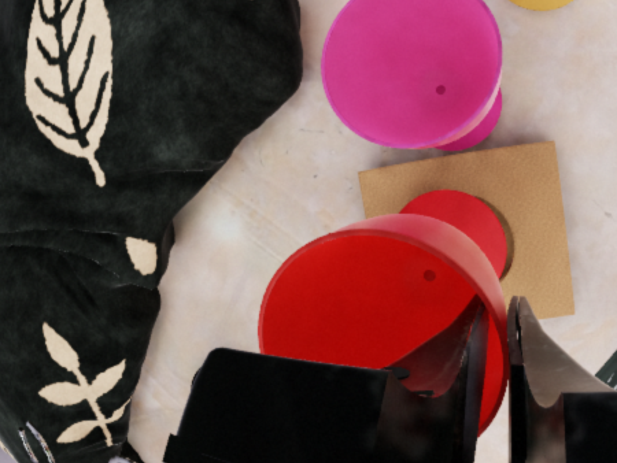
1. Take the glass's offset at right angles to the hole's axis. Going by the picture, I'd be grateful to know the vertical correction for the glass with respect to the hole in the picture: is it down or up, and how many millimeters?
Down, 7.3 mm
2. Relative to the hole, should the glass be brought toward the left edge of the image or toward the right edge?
It should be brought toward the right edge.
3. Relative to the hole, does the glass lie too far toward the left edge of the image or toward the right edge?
It lies too far toward the left edge.
